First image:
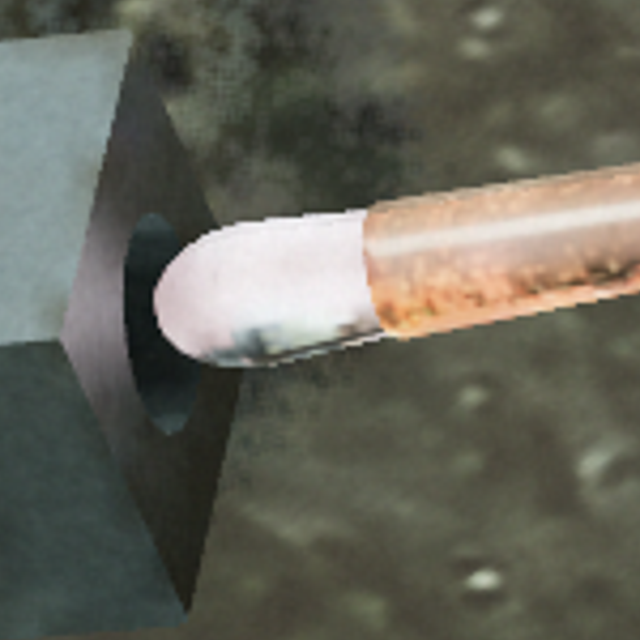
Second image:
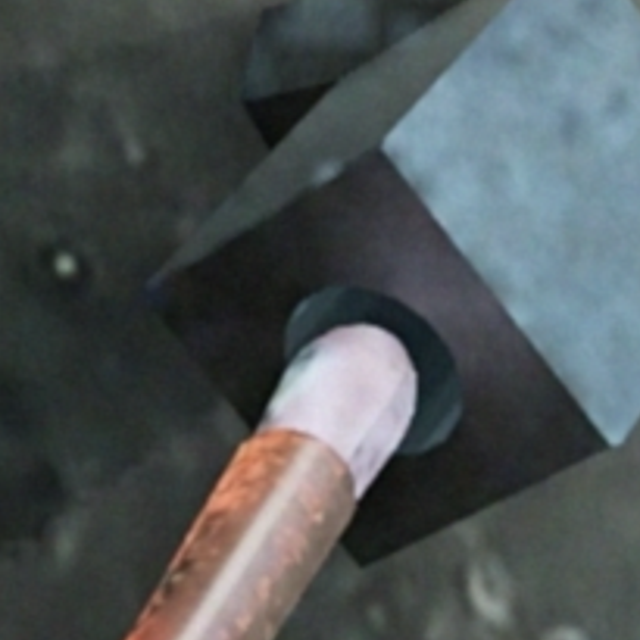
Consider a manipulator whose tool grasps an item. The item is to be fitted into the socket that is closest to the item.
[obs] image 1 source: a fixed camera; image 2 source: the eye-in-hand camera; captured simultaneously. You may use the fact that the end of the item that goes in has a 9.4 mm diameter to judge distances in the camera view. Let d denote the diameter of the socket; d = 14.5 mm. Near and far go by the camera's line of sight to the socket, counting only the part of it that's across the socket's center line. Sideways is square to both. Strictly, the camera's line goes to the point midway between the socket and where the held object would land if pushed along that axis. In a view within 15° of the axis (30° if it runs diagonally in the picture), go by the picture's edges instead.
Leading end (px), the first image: (157, 311)
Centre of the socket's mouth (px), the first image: (161, 323)
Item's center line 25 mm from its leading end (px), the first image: (520, 247)
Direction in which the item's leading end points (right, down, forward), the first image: [-0.95, 0.18, 0.26]
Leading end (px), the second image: (379, 346)
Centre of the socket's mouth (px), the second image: (372, 371)
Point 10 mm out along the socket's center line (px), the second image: (313, 443)
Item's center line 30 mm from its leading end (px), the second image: (219, 607)
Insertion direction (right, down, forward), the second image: [0.45, -0.53, 0.72]
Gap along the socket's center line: 0.8 mm
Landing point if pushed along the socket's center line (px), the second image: (384, 340)
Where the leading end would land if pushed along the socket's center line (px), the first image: (144, 312)

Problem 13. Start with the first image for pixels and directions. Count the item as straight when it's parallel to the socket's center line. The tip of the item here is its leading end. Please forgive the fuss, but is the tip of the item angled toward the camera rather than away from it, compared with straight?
Yes

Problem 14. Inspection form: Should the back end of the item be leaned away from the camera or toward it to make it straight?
The back end should be leaned 4° toward the camera.

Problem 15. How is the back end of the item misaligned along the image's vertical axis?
Tilted up

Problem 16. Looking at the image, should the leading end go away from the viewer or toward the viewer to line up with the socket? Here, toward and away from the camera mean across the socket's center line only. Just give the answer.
Away

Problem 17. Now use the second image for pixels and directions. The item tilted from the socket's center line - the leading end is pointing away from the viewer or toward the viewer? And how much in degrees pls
Toward, 1°
